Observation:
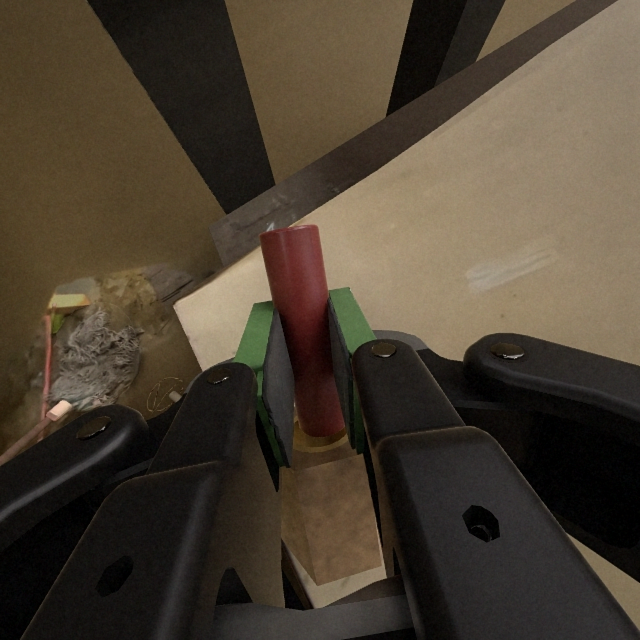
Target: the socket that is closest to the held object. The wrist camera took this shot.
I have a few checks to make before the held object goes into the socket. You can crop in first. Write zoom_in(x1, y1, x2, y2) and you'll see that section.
zoom_in(190, 220, 450, 480)
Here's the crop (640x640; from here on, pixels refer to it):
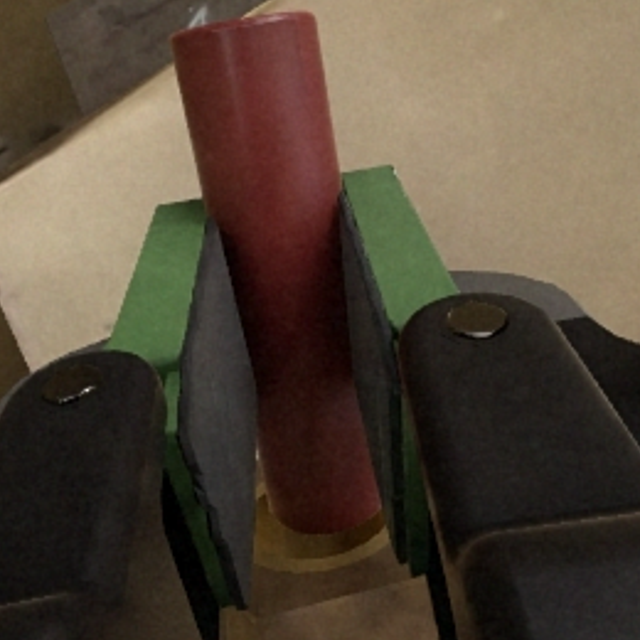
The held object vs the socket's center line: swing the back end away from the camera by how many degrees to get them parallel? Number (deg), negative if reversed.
4
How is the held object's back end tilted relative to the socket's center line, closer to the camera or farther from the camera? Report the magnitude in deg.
4° closer
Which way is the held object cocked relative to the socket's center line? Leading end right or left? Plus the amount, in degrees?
1° right
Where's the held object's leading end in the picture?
x=329, y=496
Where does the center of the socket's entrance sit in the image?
x=320, y=509
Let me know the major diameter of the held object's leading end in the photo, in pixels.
122
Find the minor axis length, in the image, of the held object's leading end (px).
76
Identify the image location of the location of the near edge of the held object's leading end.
x=336, y=537
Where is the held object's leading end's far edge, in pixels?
x=322, y=461
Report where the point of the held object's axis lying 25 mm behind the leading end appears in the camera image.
x=300, y=338
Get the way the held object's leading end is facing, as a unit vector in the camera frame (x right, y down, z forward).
[0.16, 0.95, 0.27]
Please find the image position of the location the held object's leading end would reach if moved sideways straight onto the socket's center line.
x=318, y=497
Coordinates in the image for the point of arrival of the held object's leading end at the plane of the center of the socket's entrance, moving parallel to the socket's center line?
x=331, y=508
